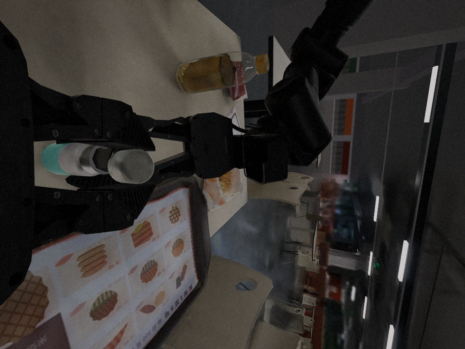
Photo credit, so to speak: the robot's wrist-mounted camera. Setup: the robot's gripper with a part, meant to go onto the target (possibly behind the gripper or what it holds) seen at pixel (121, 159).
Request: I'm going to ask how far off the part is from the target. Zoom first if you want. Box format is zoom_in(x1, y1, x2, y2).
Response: zoom_in(100, 120, 200, 220)
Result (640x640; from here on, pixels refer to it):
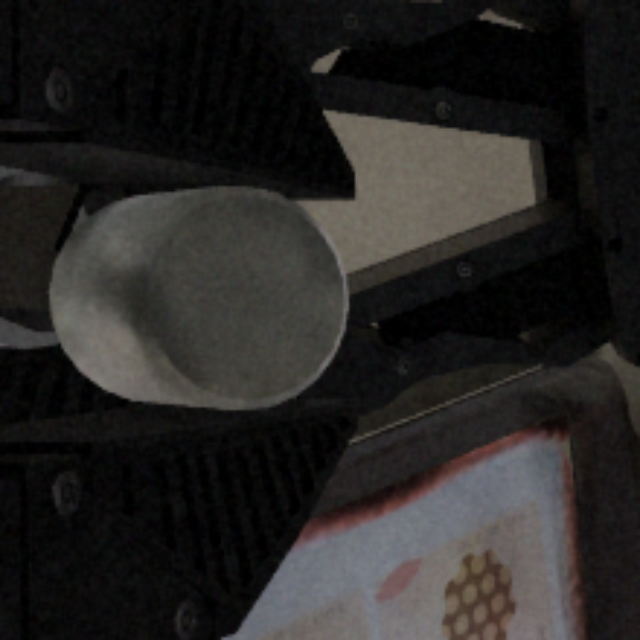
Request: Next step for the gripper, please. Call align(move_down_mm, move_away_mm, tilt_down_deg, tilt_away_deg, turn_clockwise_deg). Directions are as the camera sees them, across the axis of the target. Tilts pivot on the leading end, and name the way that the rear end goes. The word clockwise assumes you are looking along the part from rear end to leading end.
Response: align(-7.1, -0.1, 1, 13, 0)
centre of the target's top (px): (136, 250)
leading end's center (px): (161, 299)
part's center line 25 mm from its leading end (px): (249, 298)
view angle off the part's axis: 25°
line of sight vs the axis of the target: 37°
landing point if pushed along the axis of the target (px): (137, 298)
